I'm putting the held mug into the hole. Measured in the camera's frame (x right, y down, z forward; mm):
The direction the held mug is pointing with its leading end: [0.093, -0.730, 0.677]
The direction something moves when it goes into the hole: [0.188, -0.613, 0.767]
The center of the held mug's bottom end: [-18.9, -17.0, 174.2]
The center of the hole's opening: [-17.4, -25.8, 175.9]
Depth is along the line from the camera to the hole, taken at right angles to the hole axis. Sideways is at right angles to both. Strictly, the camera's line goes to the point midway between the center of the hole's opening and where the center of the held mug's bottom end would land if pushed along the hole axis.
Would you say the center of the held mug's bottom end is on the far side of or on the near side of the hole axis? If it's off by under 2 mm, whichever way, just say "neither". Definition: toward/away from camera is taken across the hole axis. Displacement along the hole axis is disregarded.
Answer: Far side

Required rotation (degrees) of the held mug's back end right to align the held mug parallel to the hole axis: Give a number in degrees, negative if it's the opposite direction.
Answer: -9

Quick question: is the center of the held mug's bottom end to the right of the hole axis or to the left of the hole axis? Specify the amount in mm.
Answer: Right, 2.4 mm

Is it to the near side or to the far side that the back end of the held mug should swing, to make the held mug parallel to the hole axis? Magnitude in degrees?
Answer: Near side, 5°
